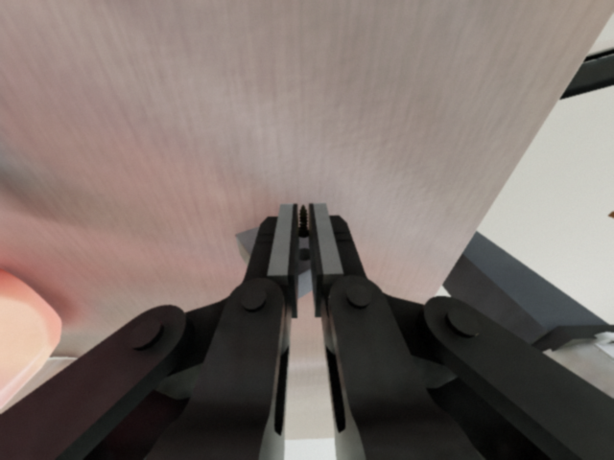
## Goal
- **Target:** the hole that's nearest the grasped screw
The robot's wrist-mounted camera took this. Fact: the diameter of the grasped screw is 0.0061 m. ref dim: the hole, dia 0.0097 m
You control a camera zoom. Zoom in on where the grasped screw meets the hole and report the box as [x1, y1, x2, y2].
[250, 200, 380, 330]
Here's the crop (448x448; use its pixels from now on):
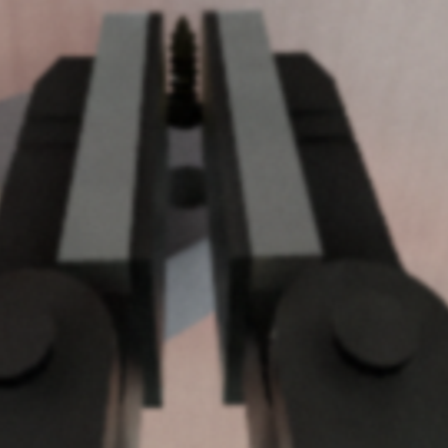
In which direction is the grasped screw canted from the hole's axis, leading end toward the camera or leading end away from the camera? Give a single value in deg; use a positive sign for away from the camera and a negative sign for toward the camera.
-3
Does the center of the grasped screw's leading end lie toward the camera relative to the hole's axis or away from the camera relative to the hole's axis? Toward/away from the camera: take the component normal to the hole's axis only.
Toward
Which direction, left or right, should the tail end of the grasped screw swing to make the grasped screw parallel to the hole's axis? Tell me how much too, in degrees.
Right, 1 deg
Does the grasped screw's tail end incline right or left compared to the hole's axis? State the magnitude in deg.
Left, 1 deg
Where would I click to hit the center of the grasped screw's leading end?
[184, 121]
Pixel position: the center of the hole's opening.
[186, 186]
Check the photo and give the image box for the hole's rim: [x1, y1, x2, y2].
[153, 165, 219, 209]
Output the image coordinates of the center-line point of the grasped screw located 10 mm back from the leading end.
[183, 51]
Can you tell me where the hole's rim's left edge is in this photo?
[153, 186]
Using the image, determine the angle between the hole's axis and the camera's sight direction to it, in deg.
49 deg
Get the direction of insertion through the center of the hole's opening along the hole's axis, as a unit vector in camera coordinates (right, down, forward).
[0.00, 0.83, 0.56]
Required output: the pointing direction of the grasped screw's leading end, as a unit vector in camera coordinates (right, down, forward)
[0.01, 0.86, 0.51]
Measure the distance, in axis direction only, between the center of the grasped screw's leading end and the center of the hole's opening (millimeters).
15.9 mm
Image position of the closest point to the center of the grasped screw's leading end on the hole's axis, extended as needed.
[186, 98]
